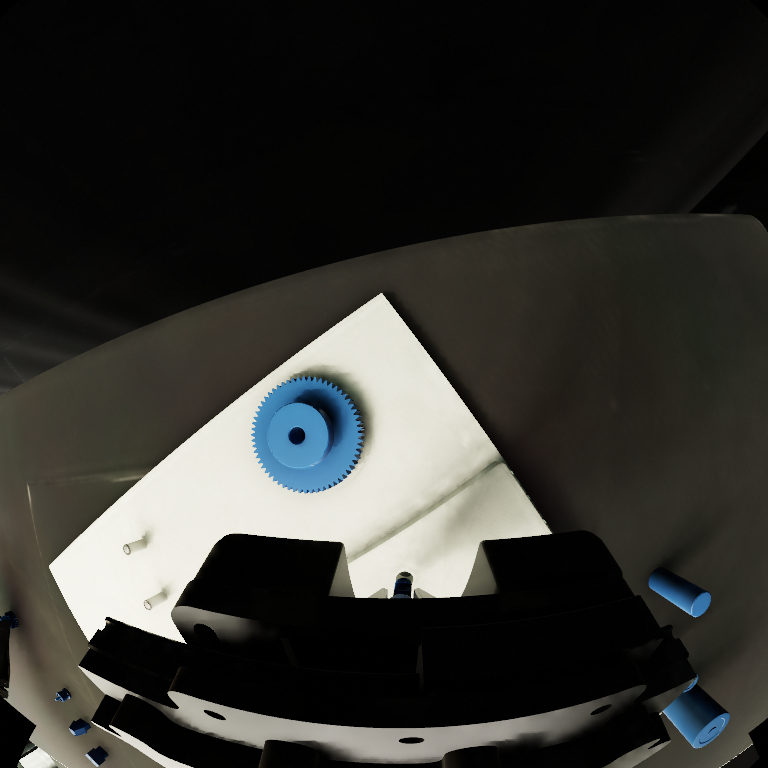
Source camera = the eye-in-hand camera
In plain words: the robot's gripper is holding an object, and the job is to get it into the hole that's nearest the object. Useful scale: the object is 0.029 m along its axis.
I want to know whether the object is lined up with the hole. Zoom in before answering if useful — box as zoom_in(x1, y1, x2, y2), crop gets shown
zoom_in(360, 550, 460, 650)
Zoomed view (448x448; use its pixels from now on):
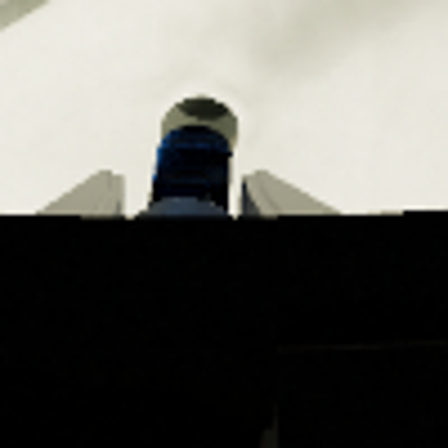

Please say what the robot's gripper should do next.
Swing the object's rear end 4 degrees towards the camera, pivoting on its leading end. Shift the object 2.3 mm away from the camera. Then guide it straight in.
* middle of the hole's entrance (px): (200, 131)
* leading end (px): (194, 154)
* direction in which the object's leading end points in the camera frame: [0.10, 0.05, 0.99]
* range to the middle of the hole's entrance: 19.6 cm
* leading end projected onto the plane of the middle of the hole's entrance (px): (200, 113)
